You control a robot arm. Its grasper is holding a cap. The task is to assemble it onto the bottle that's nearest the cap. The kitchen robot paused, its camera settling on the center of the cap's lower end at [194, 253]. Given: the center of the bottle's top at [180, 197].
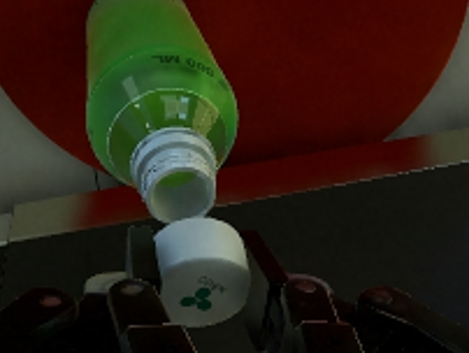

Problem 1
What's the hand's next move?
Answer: Swing the cap's rear end 2.5° to the right, pivoting on its leading end. Then slide it straight on.
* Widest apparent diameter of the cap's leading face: 98 px
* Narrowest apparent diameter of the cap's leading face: 71 px
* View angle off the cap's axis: 43.7°
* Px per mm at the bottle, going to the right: 2.9
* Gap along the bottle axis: 30.0 mm
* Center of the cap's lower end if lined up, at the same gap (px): [193, 253]
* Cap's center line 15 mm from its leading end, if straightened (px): [202, 287]
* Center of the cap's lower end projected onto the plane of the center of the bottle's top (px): [181, 197]
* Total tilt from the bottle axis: 3.1°
